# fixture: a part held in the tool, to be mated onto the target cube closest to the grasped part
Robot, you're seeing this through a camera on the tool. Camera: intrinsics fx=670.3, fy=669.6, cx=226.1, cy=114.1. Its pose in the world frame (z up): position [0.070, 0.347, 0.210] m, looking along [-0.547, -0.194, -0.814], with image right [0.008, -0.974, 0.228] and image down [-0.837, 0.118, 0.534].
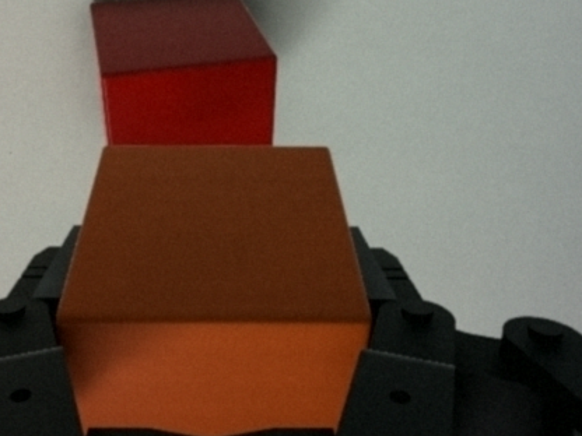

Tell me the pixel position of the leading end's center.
(216, 230)
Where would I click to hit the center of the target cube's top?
(193, 139)
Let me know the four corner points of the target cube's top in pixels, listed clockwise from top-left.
(100, 75), (278, 56), (271, 192), (115, 215)
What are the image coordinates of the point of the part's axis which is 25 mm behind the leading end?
(215, 310)
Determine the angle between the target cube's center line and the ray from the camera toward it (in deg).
36.5°
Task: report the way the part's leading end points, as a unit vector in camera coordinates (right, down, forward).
[-0.01, -0.51, 0.86]
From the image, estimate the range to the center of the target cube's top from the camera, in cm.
19.8 cm
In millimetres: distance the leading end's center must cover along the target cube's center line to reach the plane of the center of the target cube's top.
43 mm
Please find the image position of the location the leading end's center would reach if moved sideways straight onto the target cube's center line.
(227, 240)
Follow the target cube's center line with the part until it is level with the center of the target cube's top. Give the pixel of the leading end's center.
(184, 130)
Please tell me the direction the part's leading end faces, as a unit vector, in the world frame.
[-0.04, -0.22, -0.97]
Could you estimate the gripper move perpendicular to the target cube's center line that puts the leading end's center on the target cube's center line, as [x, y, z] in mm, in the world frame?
[-3.7, -2.7, 0.0]
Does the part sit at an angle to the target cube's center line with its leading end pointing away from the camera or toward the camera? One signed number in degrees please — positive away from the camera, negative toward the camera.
5.4
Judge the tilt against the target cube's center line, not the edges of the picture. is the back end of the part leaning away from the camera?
no
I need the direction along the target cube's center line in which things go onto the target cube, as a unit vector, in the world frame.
[0.00, 0.00, -1.00]
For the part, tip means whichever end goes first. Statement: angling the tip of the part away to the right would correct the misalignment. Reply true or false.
false
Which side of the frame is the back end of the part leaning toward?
Left
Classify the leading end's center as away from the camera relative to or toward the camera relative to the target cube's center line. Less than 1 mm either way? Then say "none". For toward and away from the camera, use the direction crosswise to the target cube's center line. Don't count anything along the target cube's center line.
toward
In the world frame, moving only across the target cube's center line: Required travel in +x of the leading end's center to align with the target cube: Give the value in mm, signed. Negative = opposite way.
-4
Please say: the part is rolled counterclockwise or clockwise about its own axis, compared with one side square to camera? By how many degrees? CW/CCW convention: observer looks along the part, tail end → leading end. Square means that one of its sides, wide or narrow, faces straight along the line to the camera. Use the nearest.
counterclockwise, 0.4°
